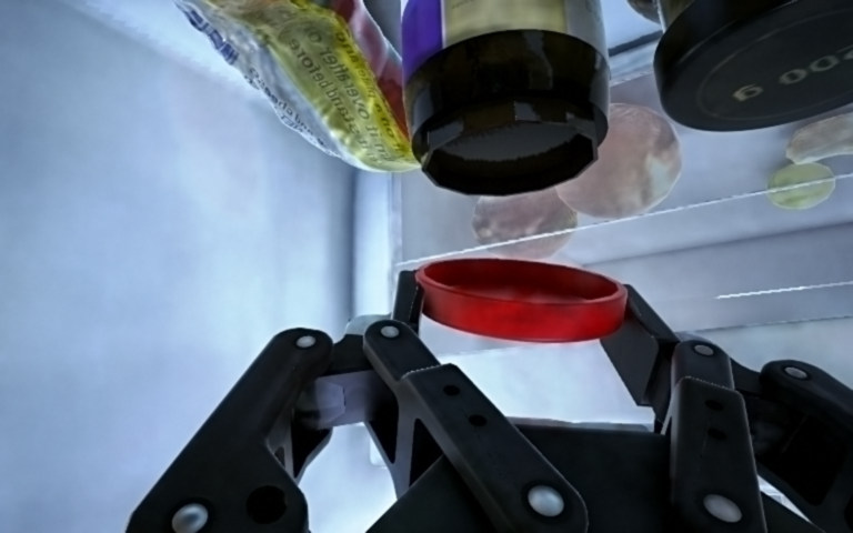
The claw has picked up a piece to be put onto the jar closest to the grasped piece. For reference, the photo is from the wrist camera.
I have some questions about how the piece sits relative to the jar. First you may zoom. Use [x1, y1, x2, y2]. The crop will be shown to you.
[330, 30, 690, 390]
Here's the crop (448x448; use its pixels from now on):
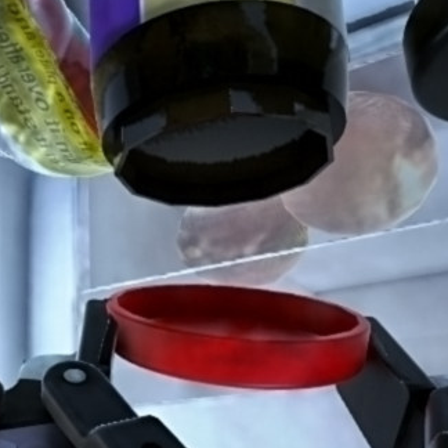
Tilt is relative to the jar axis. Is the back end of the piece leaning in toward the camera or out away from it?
away
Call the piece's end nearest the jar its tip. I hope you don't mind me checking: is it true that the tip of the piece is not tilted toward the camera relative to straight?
No
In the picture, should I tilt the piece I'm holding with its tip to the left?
Yes
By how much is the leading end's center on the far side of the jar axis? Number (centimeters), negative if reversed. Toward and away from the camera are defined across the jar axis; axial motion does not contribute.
0.0
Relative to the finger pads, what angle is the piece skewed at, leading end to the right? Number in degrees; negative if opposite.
0
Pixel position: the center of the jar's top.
[222, 167]
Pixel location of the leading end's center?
[234, 306]
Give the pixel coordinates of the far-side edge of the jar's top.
[225, 206]
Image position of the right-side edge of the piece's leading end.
[367, 318]
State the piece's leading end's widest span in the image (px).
265 px
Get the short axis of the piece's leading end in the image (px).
52 px
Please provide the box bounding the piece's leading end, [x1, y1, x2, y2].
[106, 283, 370, 341]
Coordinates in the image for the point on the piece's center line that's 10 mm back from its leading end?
[230, 345]
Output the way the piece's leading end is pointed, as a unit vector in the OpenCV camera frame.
[0.05, -0.98, -0.19]
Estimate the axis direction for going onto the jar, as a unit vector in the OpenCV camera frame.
[-0.03, -0.97, 0.24]
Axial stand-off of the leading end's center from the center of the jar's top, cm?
3.8 cm
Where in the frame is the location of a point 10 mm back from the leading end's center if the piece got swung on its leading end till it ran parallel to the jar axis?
[237, 346]
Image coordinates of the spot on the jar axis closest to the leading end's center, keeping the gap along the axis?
[232, 307]
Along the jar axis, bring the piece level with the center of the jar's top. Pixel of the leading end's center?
[224, 167]
